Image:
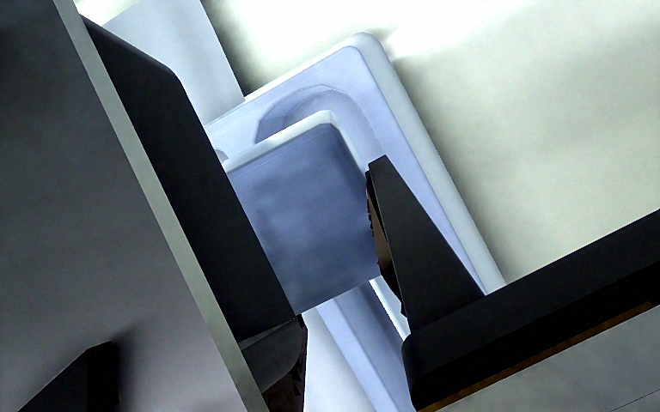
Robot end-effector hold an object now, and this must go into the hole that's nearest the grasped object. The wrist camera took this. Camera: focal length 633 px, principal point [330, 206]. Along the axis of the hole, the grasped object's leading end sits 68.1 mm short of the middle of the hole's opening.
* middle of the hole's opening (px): [320, 157]
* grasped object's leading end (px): [308, 199]
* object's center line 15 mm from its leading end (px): [307, 222]
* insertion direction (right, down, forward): [0.20, -0.29, 0.94]
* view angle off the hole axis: 18 degrees
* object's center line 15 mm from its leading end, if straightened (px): [290, 221]
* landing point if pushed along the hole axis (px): [359, 138]
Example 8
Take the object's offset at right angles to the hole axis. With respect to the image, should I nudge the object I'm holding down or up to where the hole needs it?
down
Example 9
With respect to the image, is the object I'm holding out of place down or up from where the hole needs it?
up
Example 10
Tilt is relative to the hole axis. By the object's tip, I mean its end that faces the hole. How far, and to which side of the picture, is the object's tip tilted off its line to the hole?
12° to the left
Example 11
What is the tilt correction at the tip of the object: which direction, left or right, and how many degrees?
Right, 12°
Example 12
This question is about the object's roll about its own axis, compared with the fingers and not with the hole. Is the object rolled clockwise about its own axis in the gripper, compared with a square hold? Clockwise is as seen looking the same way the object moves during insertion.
yes
